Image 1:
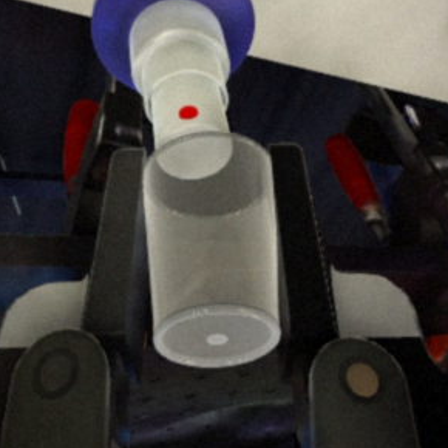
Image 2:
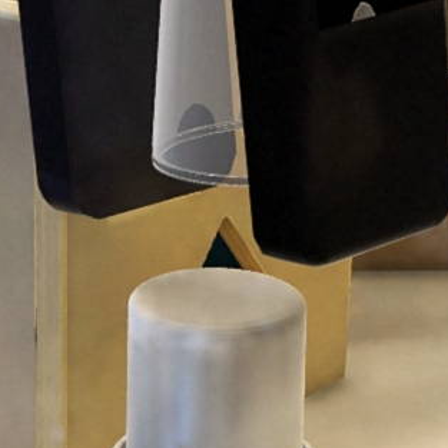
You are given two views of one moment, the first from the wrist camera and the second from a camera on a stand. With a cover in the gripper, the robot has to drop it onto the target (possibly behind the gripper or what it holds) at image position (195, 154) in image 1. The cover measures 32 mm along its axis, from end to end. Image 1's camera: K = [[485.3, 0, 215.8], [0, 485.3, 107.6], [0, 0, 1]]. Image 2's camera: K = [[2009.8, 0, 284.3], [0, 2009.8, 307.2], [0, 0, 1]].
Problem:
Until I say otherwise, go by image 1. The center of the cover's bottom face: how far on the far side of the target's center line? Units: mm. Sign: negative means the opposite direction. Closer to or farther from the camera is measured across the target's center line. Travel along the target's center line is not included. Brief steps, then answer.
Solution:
Image 1: leading end at (209, 177), target at (195, 154)
Image 2: leading end at (283, 154), target at (217, 296)
Let g be the gap along the axis, d the offset away from image 1's camera, and s the offset to the right in image 1
s ≈ 2.1 mm
In image 1 it looks 4.9 mm out along the axis: 0.72 g + 0.7 d - 0.01 s = 4.9
In image 2 it looks 14.1 mm out along the axis: 0.93 g - 0.28 d - 0.24 s = 14.1
Solving: g = 13.6 mm, d = -7.0 mm
Final answer: -7.0
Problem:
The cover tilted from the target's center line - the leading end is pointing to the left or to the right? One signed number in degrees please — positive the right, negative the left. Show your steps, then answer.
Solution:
Leading end at (209, 177)
30 mm back along its center line: (216, 331)
If it were straight, that would be at (237, 328)
The difference has a component of 20.5 px to the left
At about 6.71 px/mm, that's 20.5 / 6.71 = 3.1 mm
Its tail end leans asin(3.1 / 30) = 6° that way, so its leading end points to the right
Final answer: 6
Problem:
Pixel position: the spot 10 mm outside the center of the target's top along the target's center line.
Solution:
(200, 188)
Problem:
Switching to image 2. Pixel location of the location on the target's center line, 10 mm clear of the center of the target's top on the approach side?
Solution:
(220, 200)
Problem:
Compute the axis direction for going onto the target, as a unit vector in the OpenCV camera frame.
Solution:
[-0.04, 0.93, 0.37]
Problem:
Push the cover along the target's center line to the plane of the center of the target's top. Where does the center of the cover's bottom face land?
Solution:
(278, 283)
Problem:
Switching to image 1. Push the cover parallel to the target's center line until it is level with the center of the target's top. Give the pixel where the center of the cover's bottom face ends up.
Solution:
(200, 131)
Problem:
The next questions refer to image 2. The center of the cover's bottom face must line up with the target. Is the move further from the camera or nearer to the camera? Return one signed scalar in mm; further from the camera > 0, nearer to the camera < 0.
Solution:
-4.1
